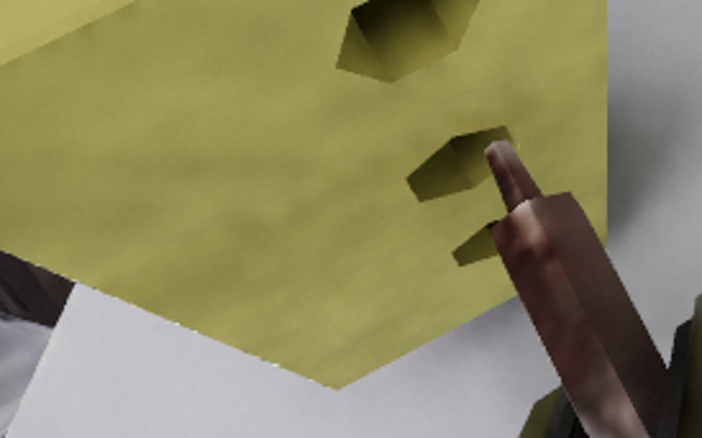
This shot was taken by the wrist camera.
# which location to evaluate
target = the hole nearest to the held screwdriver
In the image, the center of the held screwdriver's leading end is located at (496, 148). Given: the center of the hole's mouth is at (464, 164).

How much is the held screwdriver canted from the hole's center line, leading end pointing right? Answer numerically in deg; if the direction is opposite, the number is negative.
2
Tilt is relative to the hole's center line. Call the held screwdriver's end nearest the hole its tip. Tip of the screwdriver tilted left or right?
Right
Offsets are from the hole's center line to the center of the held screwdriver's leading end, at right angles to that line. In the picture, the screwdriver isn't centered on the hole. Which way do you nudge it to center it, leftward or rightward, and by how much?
Leftward, 3.0 mm
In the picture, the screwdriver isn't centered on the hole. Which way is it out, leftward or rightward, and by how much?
Rightward, 3.0 mm
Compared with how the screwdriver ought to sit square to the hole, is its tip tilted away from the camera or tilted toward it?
Away from the camera
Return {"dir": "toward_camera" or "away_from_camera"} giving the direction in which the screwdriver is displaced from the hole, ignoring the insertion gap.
{"dir": "toward_camera"}
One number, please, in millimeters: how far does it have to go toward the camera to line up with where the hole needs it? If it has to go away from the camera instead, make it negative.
-3.9 mm
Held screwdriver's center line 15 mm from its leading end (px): (577, 306)
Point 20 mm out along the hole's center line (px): (576, 365)
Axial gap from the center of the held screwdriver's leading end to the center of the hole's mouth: 1.9 mm
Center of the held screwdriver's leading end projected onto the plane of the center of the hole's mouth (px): (486, 129)
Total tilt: 5°
